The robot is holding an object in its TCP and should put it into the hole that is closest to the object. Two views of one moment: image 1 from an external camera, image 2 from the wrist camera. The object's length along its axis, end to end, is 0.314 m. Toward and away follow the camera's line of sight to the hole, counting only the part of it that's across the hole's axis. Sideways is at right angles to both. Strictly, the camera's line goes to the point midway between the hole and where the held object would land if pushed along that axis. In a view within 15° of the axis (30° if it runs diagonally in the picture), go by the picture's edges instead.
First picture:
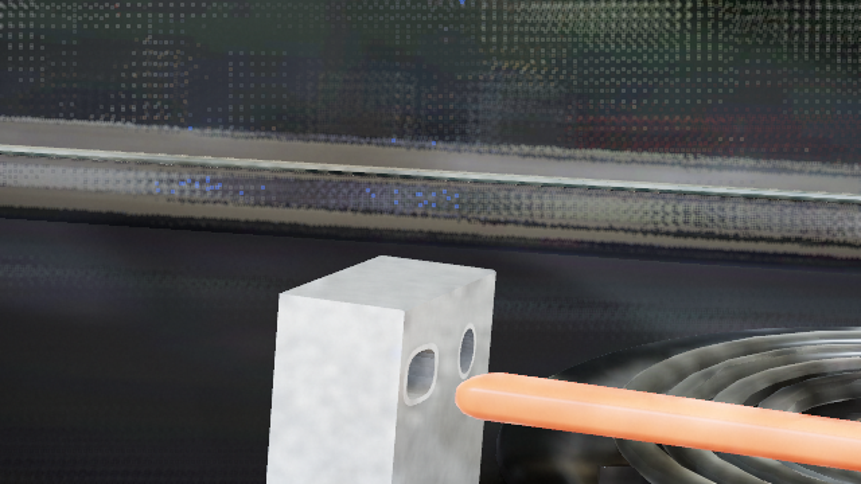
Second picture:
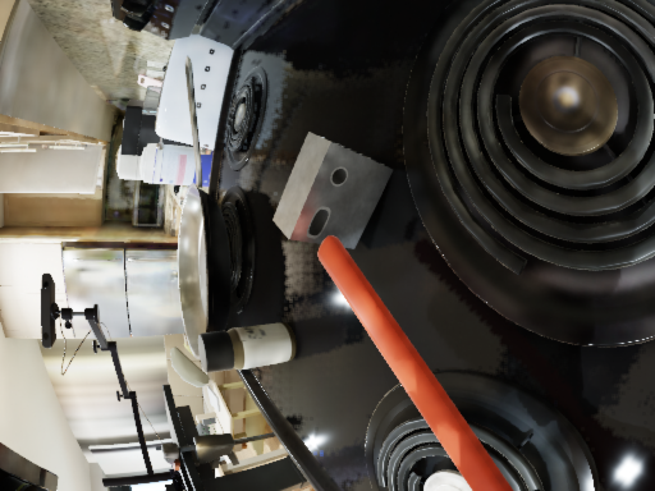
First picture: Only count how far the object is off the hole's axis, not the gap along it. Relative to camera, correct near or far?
Far
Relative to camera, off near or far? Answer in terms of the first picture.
Near
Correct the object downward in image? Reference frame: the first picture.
No
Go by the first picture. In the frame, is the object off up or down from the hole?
down
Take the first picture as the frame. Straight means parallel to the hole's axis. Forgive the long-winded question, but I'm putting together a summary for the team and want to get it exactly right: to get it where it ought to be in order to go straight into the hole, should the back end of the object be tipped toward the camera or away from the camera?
Away
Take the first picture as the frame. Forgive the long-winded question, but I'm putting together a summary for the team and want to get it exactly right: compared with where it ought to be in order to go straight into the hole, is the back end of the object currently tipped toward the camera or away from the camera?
Toward
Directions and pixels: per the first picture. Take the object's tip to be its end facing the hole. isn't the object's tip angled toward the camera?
no
